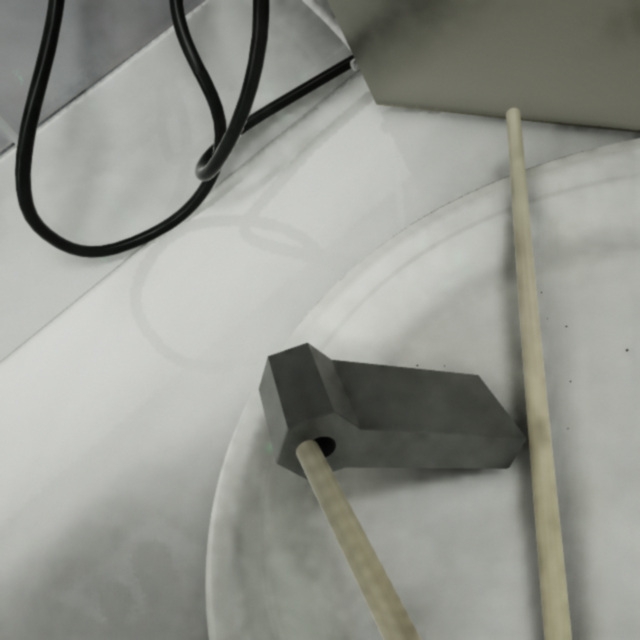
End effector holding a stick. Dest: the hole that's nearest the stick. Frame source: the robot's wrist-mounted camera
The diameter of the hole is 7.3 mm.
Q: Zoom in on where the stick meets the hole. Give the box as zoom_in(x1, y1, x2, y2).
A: zoom_in(210, 380, 390, 560)
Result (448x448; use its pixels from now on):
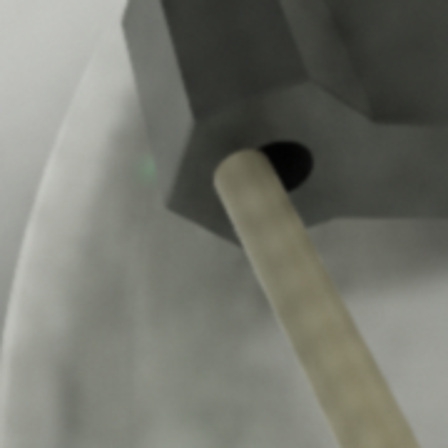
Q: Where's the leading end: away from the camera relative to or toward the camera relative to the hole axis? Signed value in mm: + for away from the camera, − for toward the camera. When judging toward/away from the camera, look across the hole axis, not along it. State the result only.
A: -4.1
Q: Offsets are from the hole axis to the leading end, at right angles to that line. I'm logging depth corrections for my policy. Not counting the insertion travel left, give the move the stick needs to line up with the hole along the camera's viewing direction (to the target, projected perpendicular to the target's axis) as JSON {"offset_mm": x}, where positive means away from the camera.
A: {"offset_mm": 4.1}
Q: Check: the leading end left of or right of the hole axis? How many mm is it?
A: Left, 3.3 mm
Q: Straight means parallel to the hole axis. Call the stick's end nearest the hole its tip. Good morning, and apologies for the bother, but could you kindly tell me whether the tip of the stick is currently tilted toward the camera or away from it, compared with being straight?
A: Away
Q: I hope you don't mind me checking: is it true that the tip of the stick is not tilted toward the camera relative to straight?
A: Yes
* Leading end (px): x=240, y=169
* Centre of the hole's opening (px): x=276, y=169
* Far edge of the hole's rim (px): x=284, y=194
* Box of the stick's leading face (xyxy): [212, 146, 267, 192]
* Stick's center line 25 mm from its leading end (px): x=342, y=375
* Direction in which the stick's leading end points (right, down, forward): [-0.34, -0.46, 0.82]
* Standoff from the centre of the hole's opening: 2.4 mm
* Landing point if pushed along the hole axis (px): x=234, y=151
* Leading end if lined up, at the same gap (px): x=282, y=186
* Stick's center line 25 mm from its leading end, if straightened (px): x=309, y=396
